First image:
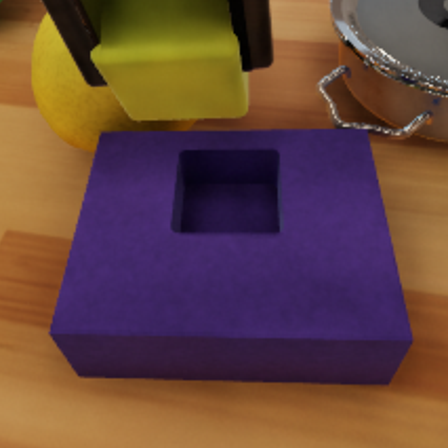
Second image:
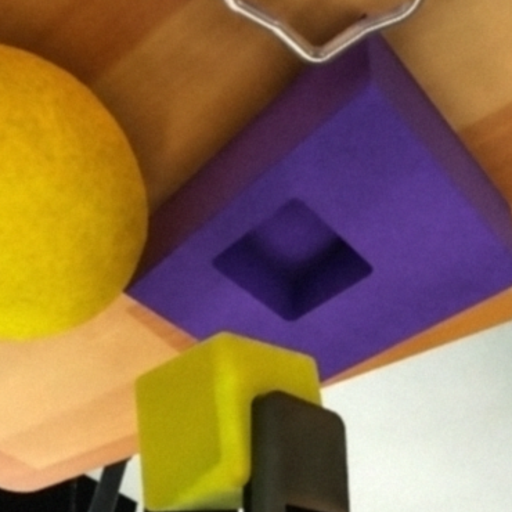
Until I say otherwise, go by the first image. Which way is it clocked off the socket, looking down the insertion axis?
Clockwise
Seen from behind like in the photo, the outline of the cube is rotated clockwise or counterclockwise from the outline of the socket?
clockwise
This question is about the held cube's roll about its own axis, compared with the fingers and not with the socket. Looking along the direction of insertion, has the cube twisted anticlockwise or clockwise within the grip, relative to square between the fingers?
clockwise
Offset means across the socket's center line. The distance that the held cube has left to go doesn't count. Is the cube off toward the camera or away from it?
away
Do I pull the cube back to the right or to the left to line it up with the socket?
right
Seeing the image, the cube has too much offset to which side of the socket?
The left
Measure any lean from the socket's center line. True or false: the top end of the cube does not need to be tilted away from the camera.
False
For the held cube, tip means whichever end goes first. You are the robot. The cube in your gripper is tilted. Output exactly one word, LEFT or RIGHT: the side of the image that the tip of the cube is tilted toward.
RIGHT
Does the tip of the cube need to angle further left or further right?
Further left
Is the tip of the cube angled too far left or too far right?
Too far right
